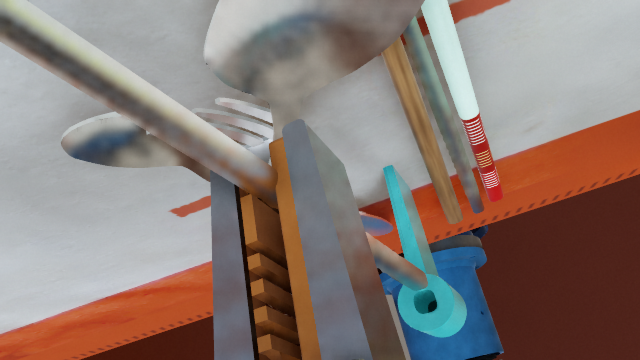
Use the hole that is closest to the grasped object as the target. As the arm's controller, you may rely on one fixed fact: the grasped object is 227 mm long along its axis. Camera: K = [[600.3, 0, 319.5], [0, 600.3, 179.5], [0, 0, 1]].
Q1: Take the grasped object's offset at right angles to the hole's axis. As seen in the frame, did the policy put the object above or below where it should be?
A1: Above

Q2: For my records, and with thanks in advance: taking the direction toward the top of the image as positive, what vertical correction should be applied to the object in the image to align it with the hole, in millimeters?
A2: -3.1 mm

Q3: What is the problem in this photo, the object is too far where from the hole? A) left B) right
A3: B

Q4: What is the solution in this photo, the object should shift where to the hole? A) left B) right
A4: A

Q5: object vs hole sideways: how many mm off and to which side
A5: 2.7 mm, right

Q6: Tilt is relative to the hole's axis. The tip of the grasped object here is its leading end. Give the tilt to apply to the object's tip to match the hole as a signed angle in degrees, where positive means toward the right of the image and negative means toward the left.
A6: -2.5°
